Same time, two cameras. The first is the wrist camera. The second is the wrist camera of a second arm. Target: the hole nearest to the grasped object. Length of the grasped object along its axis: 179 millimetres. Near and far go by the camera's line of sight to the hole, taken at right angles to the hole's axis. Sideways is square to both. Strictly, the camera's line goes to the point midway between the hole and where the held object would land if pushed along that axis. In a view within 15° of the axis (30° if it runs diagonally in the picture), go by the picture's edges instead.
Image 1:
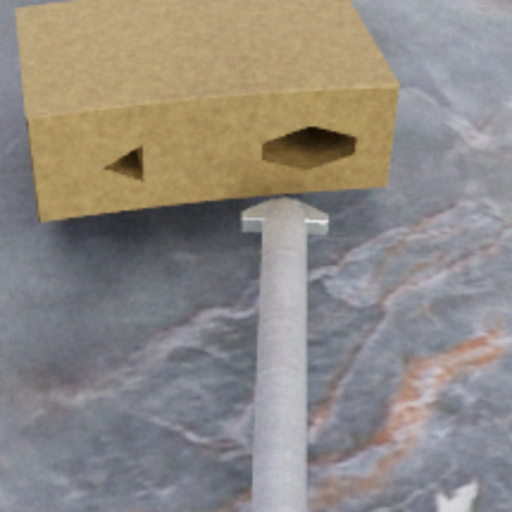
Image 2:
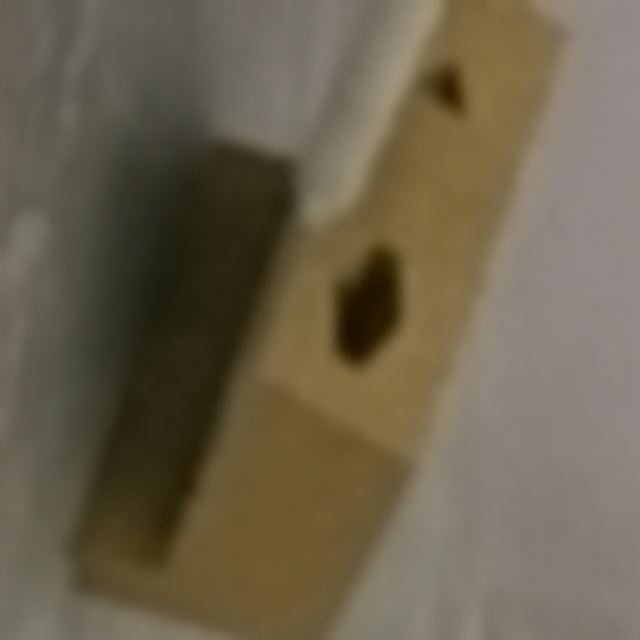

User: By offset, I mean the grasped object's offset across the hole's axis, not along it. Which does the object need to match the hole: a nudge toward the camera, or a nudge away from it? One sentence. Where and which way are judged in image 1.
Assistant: It needs a nudge toward the camera.
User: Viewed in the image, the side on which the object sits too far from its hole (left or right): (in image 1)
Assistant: Left
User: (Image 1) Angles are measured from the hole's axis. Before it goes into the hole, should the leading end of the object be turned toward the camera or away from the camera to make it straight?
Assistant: toward
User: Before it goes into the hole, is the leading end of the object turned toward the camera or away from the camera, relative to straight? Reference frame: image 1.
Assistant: away
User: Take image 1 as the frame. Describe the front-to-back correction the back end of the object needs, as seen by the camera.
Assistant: Leaning away from the camera
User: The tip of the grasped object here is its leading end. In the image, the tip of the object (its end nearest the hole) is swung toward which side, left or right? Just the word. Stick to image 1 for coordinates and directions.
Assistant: right
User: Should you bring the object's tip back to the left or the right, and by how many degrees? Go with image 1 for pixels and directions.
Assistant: The left, 11.6°
